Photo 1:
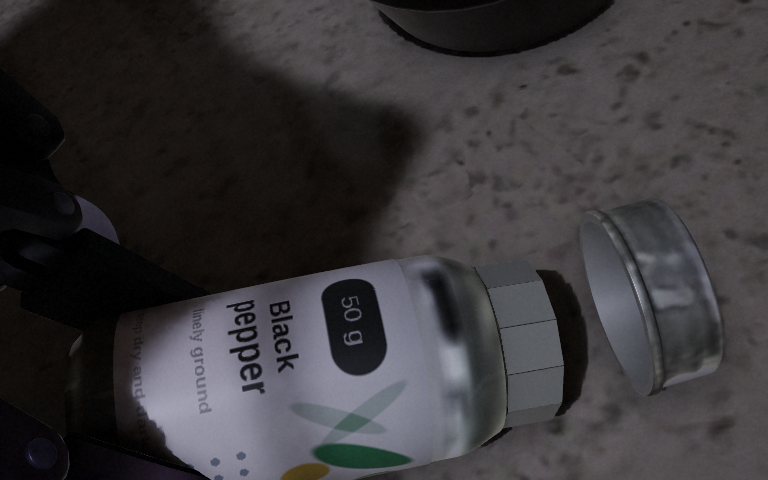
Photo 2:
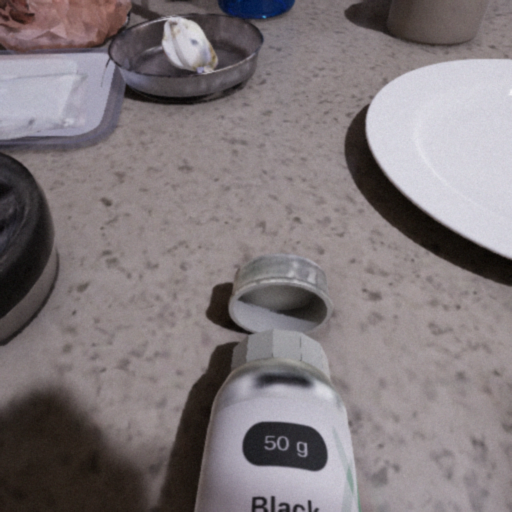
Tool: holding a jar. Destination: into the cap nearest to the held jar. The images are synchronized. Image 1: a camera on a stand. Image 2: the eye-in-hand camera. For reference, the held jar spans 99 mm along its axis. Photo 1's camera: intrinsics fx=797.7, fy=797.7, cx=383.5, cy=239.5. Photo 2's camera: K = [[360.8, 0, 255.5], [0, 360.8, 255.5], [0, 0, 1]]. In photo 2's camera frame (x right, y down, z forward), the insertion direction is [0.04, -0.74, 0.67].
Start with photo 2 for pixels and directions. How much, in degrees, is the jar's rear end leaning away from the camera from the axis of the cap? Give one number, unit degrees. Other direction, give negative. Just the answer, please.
-12
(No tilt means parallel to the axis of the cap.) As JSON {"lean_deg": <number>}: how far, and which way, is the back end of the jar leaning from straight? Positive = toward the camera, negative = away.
{"lean_deg": 12}
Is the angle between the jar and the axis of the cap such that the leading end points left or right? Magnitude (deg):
0°
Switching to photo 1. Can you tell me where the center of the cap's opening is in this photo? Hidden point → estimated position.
(614, 302)
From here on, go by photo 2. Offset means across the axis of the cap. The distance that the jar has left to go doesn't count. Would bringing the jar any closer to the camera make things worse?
No
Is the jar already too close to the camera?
No
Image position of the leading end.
(278, 361)
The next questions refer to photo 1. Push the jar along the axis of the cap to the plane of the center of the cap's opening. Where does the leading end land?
(613, 314)
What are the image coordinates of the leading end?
(532, 337)
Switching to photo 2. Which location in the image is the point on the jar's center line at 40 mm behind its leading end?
(278, 474)
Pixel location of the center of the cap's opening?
(279, 311)
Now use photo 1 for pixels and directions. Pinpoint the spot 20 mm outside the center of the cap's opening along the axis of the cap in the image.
(528, 327)
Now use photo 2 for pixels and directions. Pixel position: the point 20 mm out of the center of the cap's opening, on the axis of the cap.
(280, 357)
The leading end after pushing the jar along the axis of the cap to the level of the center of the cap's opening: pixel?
(278, 318)
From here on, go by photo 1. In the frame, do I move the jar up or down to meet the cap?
up
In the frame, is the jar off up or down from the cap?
down
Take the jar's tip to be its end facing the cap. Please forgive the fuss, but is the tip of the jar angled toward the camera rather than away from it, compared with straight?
No
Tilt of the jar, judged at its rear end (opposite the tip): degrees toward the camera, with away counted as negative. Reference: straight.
10°
